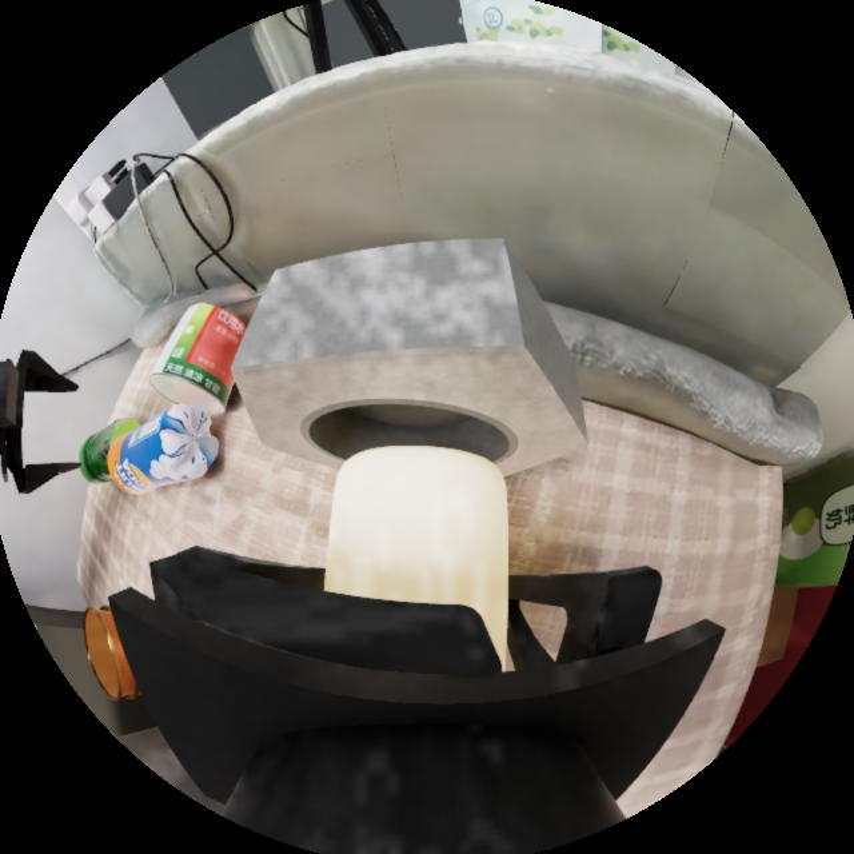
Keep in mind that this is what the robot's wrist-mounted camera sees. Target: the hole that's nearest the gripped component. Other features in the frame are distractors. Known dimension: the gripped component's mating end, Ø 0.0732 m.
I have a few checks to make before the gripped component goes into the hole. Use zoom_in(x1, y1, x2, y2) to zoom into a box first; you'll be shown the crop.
zoom_in(170, 360, 550, 740)
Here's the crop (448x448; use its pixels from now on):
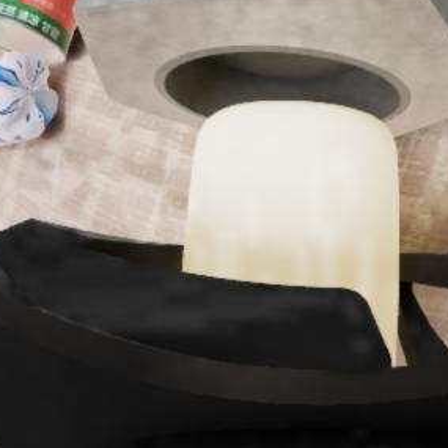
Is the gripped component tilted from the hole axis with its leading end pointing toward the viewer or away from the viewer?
Away
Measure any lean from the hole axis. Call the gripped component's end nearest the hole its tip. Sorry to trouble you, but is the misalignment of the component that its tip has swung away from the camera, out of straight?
Yes
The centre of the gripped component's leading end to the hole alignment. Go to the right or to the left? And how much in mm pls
6.2 mm left
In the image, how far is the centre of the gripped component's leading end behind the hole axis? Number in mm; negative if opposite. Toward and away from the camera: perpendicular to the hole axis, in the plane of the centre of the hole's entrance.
15.3
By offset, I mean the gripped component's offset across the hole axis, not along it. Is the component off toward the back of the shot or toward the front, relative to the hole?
Toward the back
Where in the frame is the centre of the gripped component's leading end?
[297, 128]
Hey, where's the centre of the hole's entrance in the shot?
[281, 104]
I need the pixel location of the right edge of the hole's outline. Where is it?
[395, 110]
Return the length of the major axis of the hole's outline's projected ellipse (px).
237
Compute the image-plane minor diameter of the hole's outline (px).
79
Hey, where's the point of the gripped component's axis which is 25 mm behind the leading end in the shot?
[294, 195]
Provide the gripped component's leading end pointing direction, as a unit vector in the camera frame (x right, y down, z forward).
[0.04, -0.91, 0.41]
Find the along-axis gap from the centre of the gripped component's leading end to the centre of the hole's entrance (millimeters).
4.3
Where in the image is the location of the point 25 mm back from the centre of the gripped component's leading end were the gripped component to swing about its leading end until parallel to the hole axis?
[293, 195]
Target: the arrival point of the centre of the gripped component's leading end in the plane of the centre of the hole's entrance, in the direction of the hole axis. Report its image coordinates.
[298, 117]
